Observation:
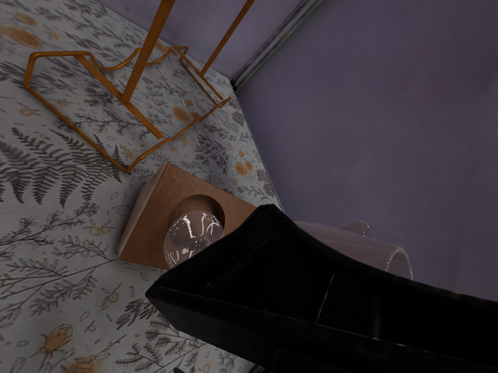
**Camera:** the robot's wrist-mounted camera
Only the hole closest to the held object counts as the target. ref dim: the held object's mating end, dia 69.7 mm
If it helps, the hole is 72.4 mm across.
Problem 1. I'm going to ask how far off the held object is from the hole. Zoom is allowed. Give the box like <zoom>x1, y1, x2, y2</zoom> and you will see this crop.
<zoom>120, 160, 280, 320</zoom>
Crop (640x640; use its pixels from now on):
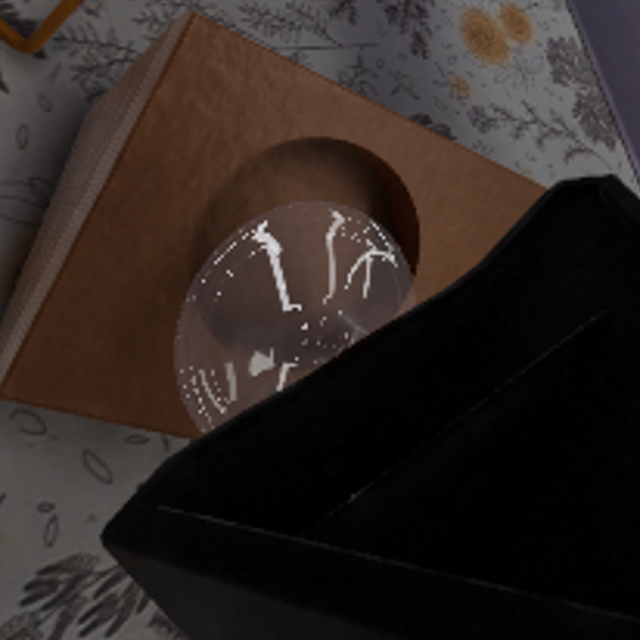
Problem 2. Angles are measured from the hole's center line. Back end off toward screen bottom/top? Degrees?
Toward screen top, 4.2°
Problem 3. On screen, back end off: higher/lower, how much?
Higher, 4.2°
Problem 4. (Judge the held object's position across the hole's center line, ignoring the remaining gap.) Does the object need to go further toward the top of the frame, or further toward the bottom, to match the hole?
Further toward the top
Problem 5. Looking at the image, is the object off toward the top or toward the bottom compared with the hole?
It's off toward the bottom of the image.
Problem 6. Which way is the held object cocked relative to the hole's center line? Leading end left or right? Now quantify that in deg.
8.4° left
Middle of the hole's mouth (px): (313, 253)
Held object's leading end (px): (306, 328)
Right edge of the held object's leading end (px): (413, 305)
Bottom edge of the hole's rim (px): (315, 368)
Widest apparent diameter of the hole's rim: 245 px
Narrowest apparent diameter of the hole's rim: 218 px
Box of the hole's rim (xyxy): [189, 138, 419, 371]
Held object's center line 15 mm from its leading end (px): (331, 339)
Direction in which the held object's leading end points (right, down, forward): [-0.65, 0.04, 0.76]
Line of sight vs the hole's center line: 21.6°
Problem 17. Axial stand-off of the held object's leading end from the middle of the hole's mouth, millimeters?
Can't tell exactly at this size: about 16 to 43 mm. A closer look would settle it.
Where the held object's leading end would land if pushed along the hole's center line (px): (279, 304)
